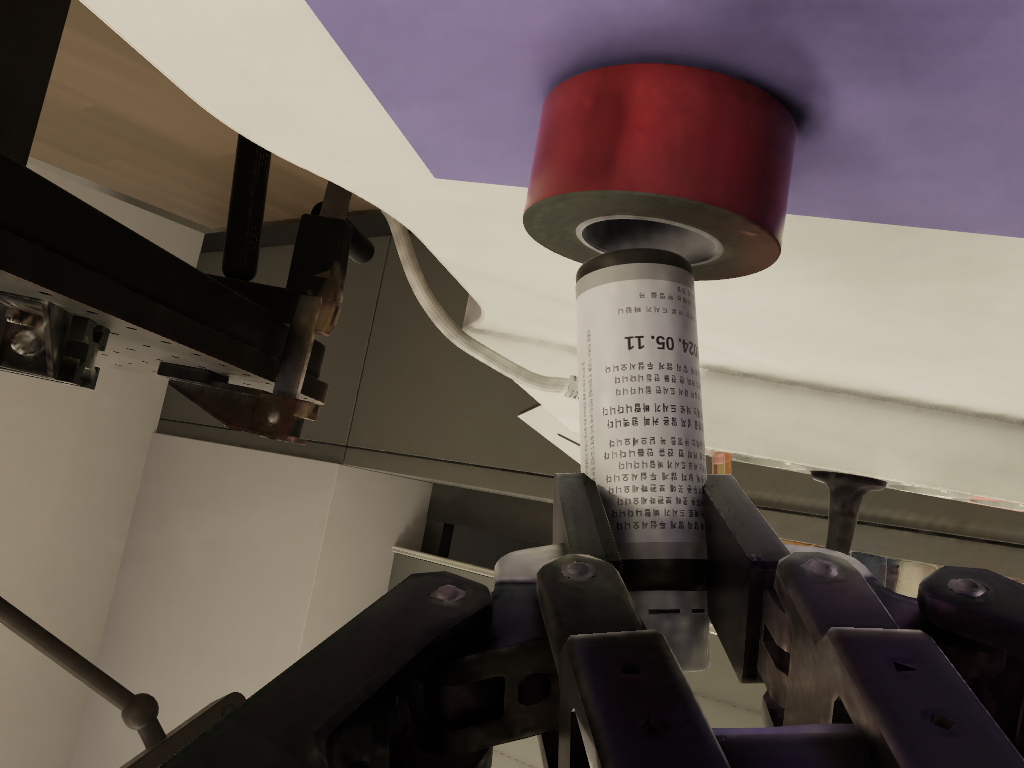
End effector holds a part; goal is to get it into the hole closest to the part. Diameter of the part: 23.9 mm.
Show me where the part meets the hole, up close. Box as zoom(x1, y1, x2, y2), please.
zoom(250, 130, 820, 700)
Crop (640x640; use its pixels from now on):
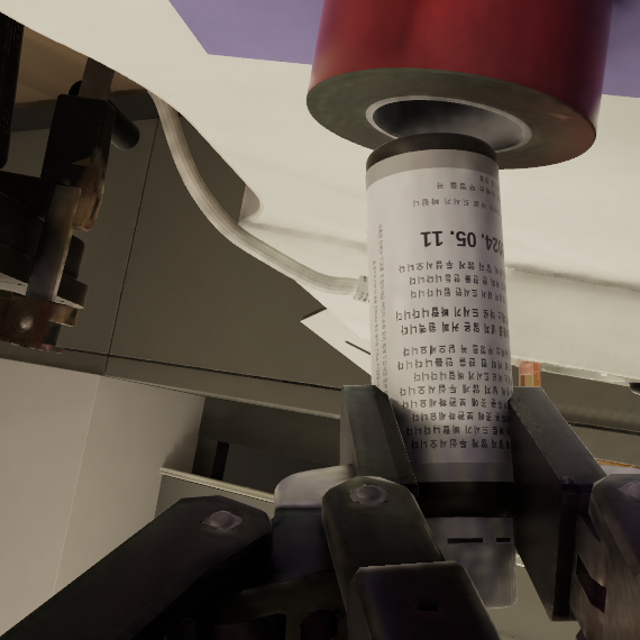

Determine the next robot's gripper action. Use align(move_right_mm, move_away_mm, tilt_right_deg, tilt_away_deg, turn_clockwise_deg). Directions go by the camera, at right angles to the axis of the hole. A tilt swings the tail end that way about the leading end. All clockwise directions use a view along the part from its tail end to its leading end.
align(2.2, -2.5, -11, 5, 0)
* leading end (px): [430, 154]
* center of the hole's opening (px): [447, 127]
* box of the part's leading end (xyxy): [365, 128, 495, 177]
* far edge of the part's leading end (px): [428, 177]
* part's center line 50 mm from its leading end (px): [443, 430]
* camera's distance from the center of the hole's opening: 17.9 cm
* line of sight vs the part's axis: 69°
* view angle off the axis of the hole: 72°
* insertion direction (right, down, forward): [0.18, -0.98, 0.13]
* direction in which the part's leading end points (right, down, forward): [-0.01, -0.97, 0.24]
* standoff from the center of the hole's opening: 0.48 cm
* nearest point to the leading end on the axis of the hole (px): [443, 152]
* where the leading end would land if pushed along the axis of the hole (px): [434, 129]
